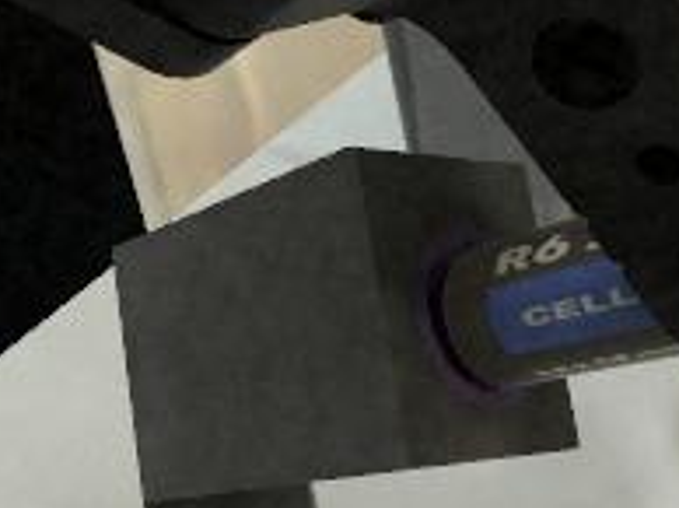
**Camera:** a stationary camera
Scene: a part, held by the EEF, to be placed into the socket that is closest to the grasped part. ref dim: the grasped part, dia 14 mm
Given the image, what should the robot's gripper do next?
It's lined up and straight, so guide it straight in.
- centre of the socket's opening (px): (480, 315)
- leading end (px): (487, 318)
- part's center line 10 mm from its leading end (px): (576, 296)
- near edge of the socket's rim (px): (431, 326)
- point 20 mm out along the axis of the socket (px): (670, 268)
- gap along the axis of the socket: 0 mm
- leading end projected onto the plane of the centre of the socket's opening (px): (483, 319)
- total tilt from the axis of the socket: 0°
